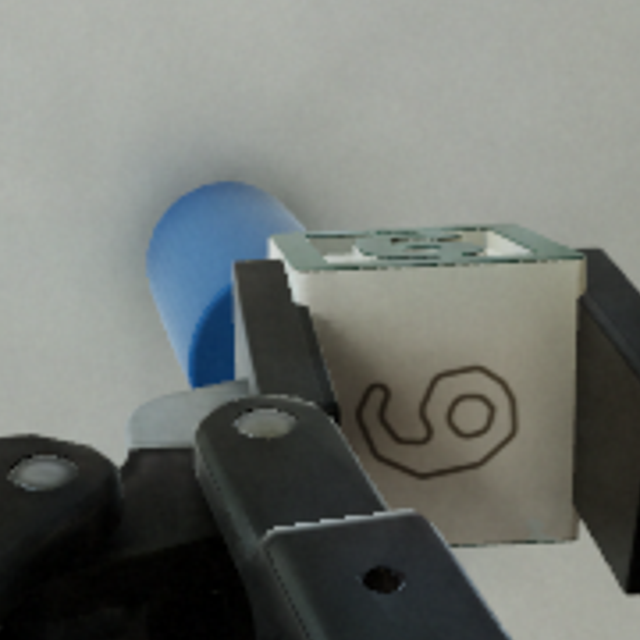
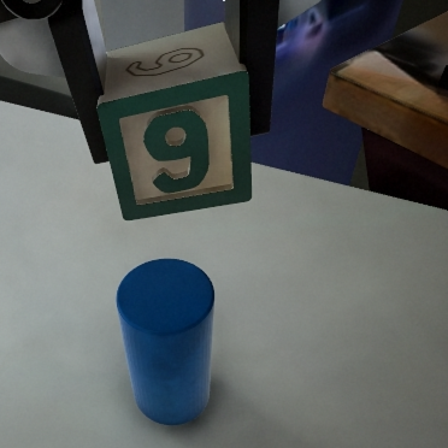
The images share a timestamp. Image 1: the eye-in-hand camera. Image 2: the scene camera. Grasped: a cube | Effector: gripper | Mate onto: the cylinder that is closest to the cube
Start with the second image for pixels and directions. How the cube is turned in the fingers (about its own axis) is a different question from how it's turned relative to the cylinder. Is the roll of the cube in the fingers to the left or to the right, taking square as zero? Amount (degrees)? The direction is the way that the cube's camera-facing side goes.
0°
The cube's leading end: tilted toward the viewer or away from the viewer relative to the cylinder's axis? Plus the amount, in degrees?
6° toward
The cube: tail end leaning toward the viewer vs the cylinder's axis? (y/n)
no
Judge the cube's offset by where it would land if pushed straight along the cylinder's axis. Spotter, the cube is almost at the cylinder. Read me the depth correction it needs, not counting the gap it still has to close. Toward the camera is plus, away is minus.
+11.8 mm
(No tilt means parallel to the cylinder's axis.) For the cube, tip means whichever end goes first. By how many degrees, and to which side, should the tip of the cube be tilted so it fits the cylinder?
5° to the left
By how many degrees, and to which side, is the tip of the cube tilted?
5° to the right
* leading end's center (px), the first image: [390, 350]
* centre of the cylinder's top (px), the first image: [287, 360]
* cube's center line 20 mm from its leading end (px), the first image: [423, 387]
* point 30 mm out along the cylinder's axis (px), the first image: [334, 435]
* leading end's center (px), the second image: [181, 177]
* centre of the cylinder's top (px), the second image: [163, 292]
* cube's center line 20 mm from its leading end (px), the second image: [171, 103]
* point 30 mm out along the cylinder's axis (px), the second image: [159, 217]
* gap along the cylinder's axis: 32.4 mm
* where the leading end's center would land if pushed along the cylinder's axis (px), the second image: [182, 261]
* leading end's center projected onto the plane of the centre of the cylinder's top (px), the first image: [331, 280]
